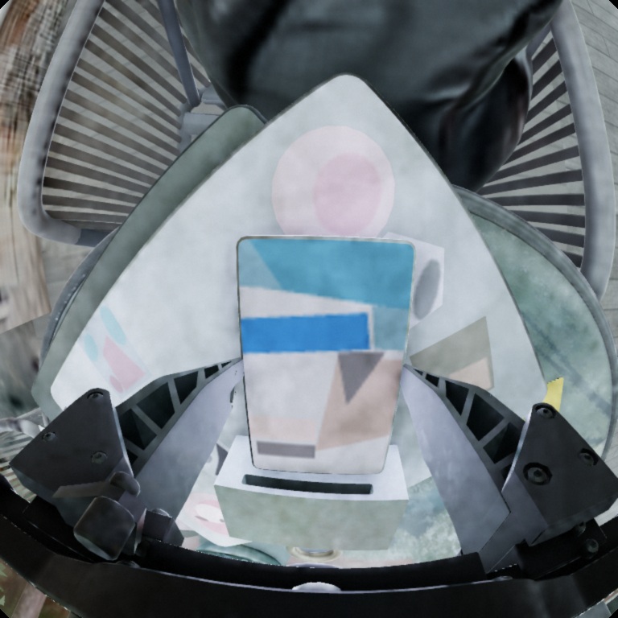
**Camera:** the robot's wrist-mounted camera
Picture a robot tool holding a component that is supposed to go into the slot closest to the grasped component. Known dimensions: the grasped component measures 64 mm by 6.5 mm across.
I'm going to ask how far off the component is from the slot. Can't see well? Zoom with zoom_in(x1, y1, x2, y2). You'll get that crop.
zoom_in(110, 190, 480, 560)
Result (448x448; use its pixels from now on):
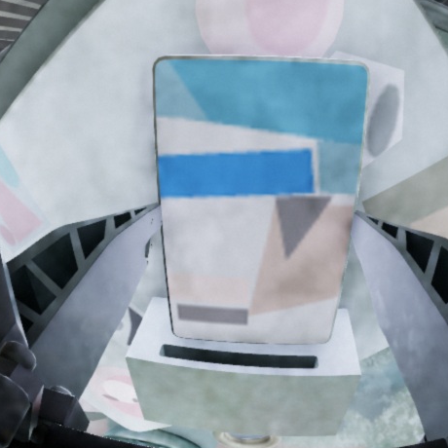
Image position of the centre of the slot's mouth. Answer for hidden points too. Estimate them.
(238, 358)
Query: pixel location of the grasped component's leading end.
(251, 339)
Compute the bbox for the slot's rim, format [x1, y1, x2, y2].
[158, 343, 318, 368]
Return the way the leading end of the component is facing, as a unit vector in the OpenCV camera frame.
[-0.02, 0.96, 0.27]
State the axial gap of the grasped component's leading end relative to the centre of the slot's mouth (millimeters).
6.4 mm
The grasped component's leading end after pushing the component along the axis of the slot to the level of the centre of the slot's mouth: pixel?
(250, 348)
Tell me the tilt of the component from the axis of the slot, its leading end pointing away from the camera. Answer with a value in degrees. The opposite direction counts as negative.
-1
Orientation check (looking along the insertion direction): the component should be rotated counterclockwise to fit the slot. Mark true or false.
False
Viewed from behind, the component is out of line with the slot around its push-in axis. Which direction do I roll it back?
Clockwise
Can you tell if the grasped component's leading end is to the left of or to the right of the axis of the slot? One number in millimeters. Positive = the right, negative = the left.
4.8
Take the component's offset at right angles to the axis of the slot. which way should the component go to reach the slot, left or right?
left
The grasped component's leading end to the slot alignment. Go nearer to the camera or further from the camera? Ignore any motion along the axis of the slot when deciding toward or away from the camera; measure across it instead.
Nearer
